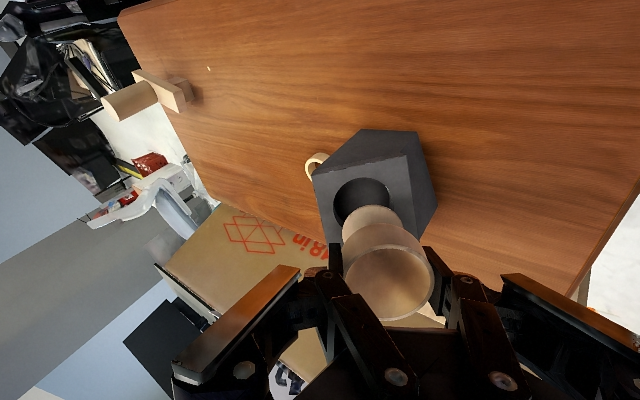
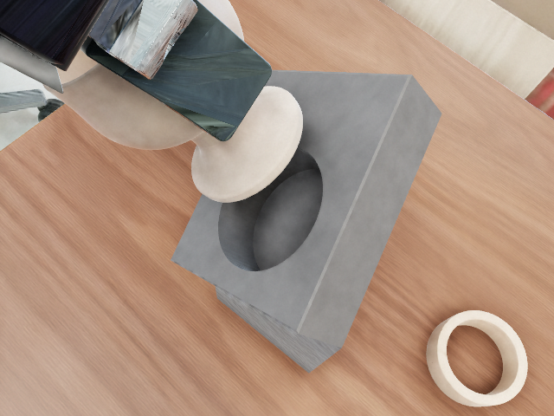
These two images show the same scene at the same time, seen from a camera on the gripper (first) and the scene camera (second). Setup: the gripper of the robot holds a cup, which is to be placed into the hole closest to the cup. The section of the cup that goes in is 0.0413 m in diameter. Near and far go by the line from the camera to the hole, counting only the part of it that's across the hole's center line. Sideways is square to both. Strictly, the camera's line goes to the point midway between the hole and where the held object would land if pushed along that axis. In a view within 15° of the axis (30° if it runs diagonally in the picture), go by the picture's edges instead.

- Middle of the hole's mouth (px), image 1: [363, 207]
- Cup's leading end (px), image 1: [372, 231]
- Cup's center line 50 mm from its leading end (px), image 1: [384, 276]
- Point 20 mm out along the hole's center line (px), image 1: [365, 215]
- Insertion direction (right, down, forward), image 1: [0.06, -0.24, 0.97]
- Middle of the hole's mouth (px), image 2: [266, 206]
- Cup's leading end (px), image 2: [249, 147]
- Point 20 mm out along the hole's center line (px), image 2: [225, 181]
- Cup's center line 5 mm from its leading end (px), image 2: [239, 138]
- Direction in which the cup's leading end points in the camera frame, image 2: [0.56, 0.47, 0.68]
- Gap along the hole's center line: 15 mm
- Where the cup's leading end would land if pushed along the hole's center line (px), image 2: [279, 167]
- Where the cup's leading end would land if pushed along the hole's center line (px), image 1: [369, 224]
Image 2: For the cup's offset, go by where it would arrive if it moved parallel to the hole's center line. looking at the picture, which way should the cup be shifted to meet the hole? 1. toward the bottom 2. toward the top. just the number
1
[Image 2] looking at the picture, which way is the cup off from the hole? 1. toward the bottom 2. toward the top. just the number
2
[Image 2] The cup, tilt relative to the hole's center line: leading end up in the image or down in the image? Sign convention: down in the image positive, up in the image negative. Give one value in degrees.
7
